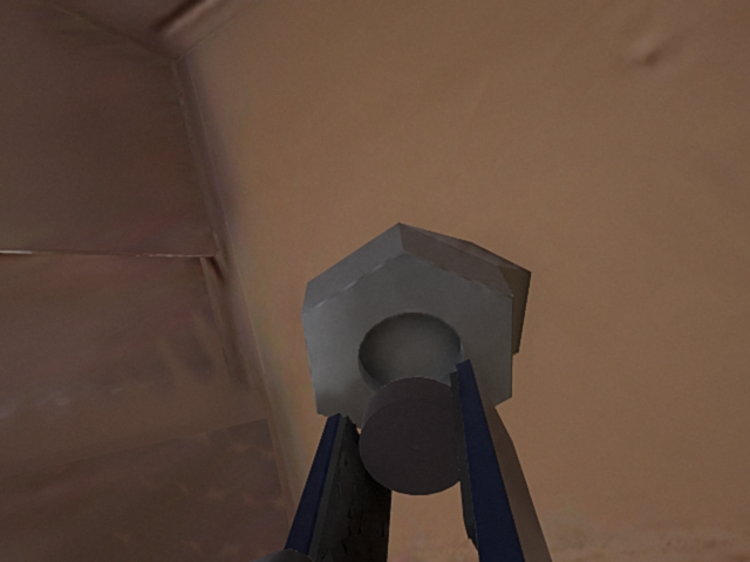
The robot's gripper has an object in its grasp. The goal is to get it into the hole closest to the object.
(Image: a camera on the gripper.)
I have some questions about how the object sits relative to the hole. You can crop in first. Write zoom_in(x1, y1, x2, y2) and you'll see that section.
zoom_in(260, 230, 530, 500)
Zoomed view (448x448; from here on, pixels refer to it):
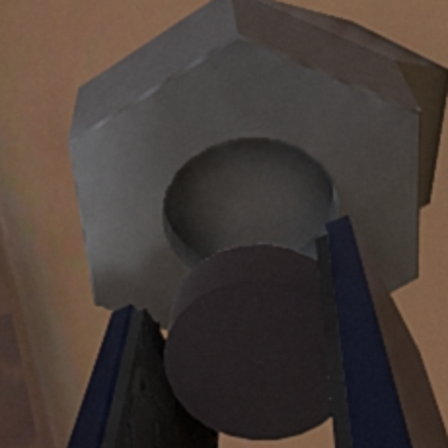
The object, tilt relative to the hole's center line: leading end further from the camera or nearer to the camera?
further
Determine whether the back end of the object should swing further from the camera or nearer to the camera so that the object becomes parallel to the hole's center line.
further
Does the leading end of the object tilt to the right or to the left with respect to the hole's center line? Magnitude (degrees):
right, 5 degrees
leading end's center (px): (260, 320)
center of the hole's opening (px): (250, 214)
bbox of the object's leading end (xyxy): [170, 242, 351, 394]
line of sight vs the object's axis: 35 degrees
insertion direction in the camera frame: [-0.02, -0.43, 0.90]
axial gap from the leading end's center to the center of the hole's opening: 29.7 mm
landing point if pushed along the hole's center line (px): (246, 214)
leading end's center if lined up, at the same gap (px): (265, 320)
